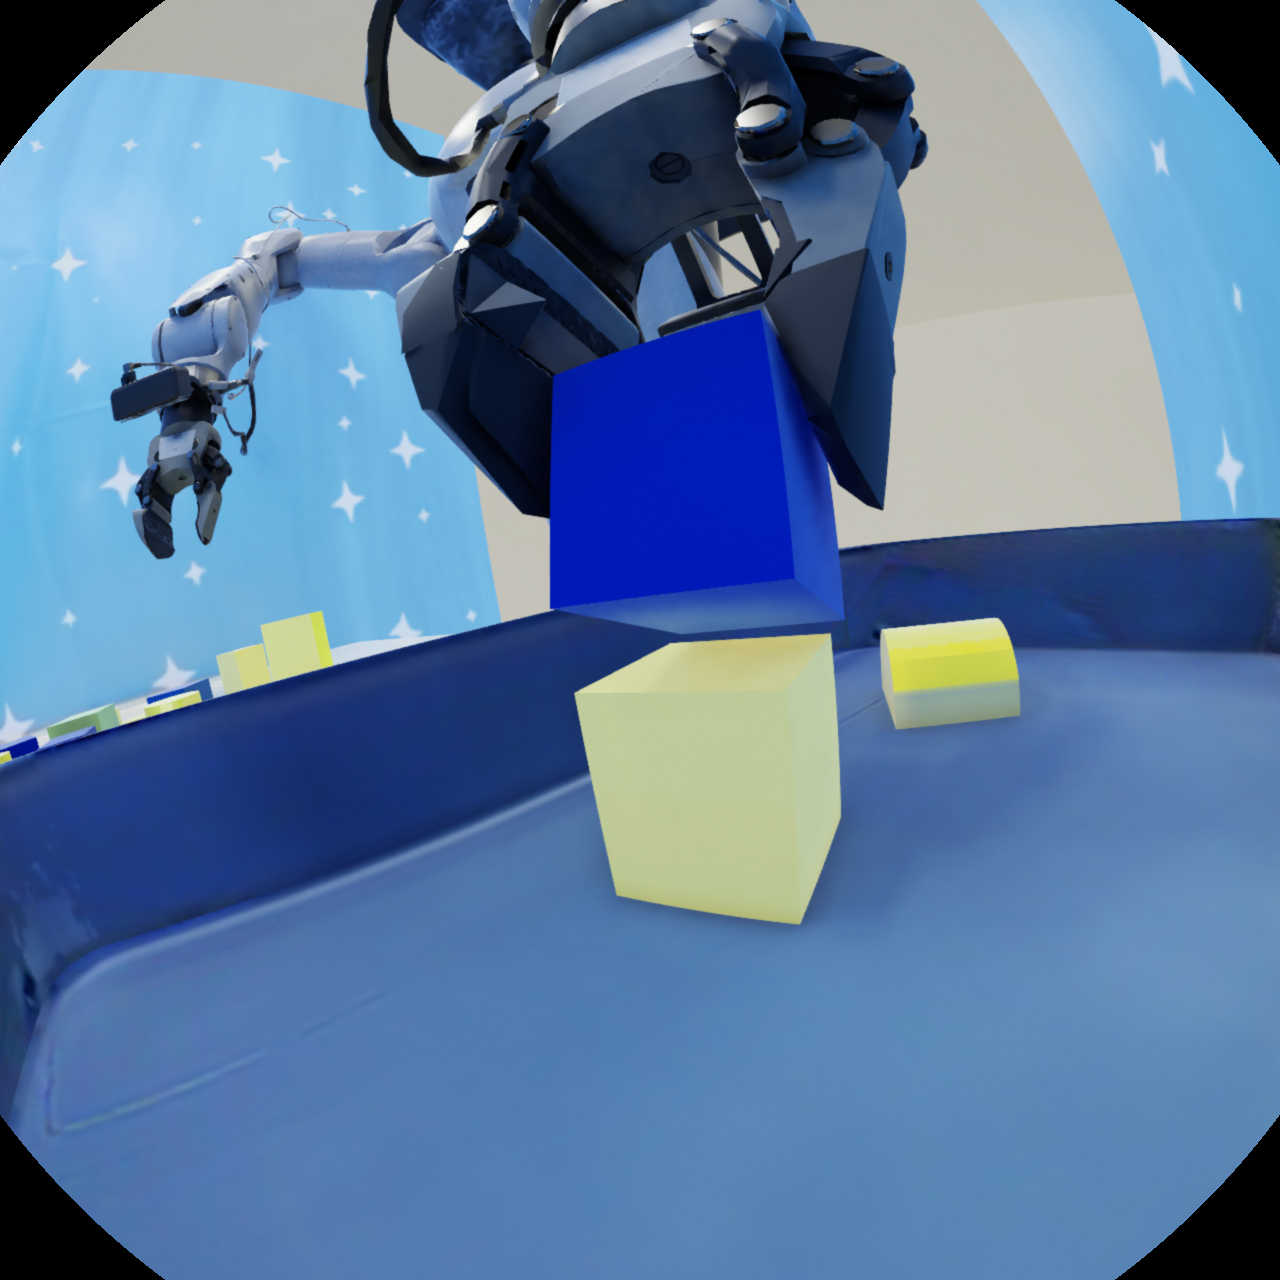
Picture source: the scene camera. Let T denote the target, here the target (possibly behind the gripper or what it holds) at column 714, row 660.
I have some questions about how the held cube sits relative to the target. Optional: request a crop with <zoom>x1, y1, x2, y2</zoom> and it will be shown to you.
<zoom>400, 220, 970, 790</zoom>
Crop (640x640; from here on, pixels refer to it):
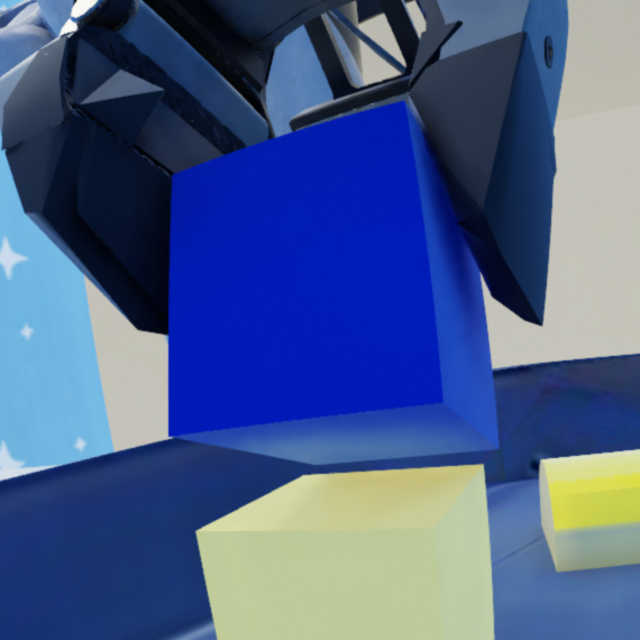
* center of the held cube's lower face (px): (360, 443)
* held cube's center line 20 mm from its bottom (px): (350, 279)
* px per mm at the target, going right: 8.2
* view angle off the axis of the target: 78 degrees
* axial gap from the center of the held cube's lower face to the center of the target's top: 0.66 cm
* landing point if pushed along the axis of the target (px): (368, 499)
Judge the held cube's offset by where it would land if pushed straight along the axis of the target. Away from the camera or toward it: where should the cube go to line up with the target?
Away from it
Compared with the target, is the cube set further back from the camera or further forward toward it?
Further forward
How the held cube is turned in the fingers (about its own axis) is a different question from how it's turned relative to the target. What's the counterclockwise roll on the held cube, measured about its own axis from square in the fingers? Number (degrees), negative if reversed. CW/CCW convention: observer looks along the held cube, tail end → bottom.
1
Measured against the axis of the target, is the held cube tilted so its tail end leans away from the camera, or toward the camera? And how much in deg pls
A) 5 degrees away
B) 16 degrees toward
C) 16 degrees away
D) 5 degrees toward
C
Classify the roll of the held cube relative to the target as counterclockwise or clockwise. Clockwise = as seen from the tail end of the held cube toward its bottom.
counterclockwise
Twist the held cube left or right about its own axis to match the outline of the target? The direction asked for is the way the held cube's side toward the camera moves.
left
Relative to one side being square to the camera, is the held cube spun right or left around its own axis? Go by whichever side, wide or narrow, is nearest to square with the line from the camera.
left
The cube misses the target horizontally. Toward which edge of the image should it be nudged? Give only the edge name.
left
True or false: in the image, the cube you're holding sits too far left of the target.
False
